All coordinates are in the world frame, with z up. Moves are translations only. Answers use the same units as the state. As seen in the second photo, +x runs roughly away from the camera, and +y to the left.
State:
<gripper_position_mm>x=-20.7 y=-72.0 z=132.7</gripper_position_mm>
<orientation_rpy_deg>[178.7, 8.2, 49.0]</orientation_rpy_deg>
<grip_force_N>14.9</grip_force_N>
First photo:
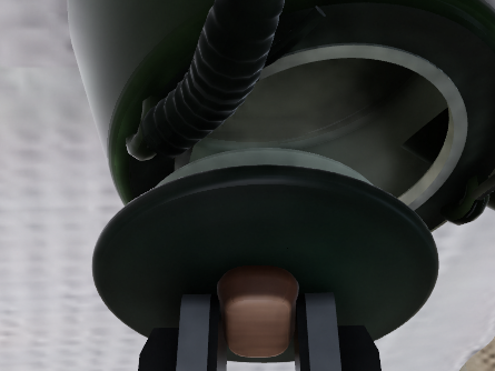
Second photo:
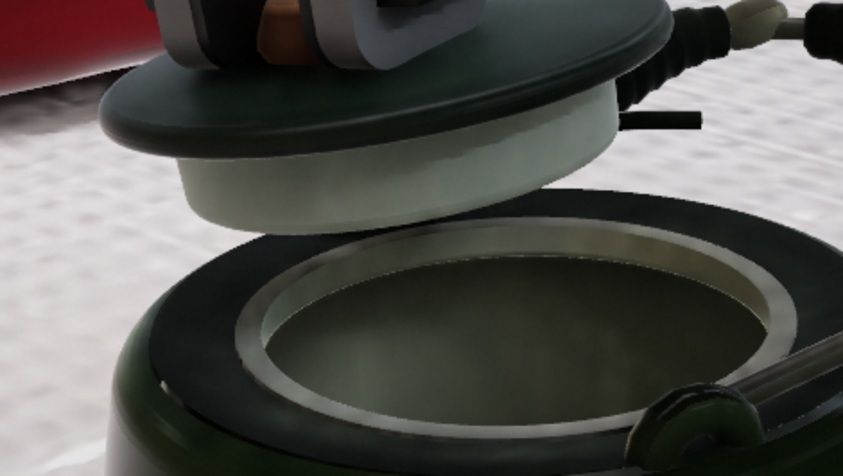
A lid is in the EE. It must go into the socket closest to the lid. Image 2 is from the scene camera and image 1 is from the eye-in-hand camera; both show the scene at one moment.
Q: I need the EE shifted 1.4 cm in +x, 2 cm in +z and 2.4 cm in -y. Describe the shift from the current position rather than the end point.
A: x=14.0 y=-24.0 z=20.0
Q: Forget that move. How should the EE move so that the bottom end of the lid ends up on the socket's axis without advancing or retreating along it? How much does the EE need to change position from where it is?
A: x=-9.3 y=-10.6 z=0.0
